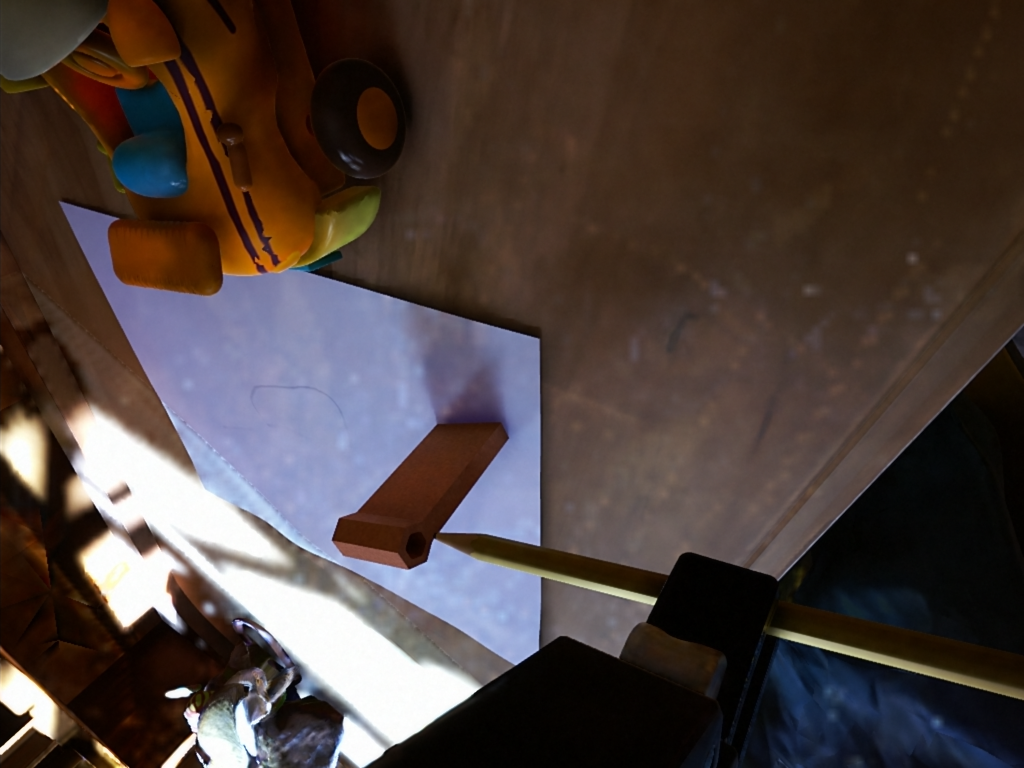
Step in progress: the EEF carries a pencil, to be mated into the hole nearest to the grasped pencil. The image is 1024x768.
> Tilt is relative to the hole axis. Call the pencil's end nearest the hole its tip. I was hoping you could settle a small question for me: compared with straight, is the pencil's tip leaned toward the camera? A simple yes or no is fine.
Yes

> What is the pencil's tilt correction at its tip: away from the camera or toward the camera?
The tip needs 9.1° away from the camera.

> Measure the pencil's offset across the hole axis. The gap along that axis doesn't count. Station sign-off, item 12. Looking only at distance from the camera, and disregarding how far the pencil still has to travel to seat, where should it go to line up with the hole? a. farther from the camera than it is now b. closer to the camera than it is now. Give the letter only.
a

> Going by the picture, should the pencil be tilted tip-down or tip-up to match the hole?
tip-down
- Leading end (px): (433, 535)
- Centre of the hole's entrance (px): (416, 545)
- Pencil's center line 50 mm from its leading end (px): (587, 572)
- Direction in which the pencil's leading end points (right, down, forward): [-0.86, -0.06, 0.51]
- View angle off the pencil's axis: 54.0°
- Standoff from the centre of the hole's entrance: 8.2 mm
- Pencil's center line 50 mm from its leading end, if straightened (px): (574, 557)
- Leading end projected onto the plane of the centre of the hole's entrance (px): (415, 532)
